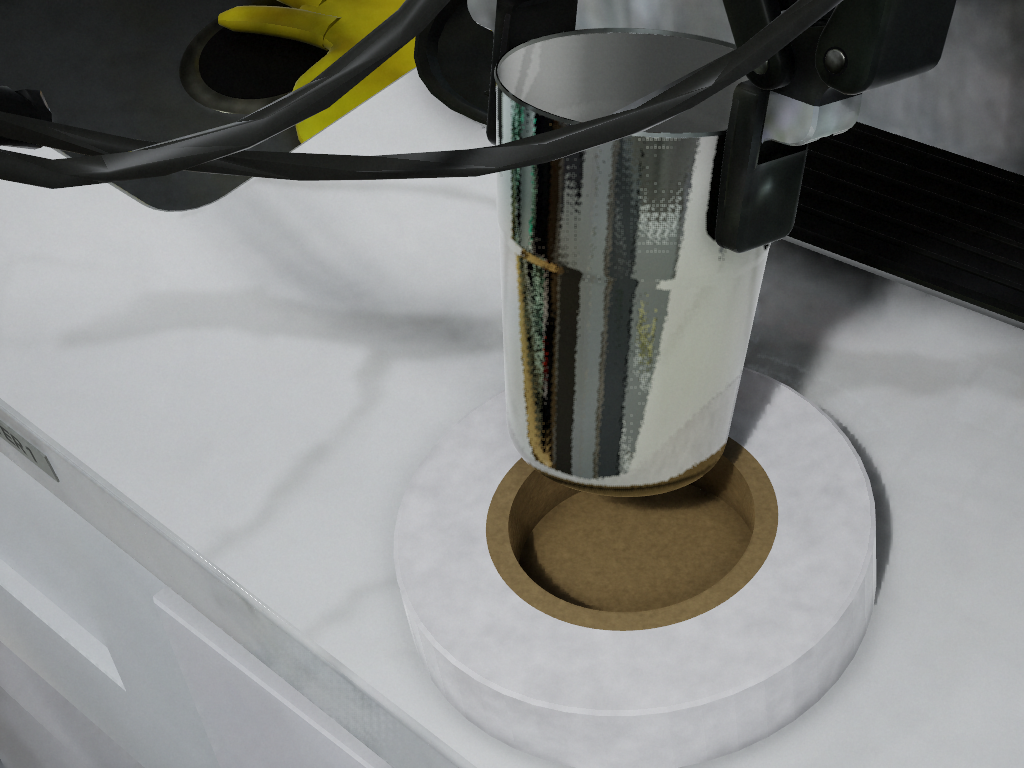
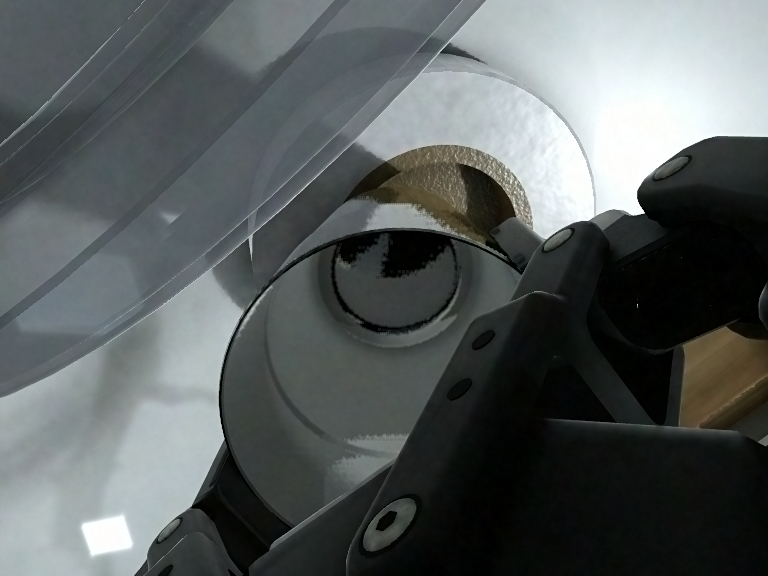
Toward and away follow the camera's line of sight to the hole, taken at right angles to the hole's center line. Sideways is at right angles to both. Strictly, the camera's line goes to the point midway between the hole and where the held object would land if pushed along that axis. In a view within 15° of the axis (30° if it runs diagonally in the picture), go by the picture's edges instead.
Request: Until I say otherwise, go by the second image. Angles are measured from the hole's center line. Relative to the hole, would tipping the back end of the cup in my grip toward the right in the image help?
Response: Yes

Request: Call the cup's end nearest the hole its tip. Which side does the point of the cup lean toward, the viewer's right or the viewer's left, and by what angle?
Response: The viewer's right, 6°

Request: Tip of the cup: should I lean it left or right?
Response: Left.

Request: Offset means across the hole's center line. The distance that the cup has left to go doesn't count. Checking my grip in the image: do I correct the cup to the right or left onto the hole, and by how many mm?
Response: Right, 13.5 mm

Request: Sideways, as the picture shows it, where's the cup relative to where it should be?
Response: Too far left

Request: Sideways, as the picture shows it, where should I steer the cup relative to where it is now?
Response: Further right

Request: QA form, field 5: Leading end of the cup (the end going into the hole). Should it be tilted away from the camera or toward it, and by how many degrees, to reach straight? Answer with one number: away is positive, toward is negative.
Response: -16°

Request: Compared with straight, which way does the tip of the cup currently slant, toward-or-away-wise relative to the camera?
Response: Away from the camera
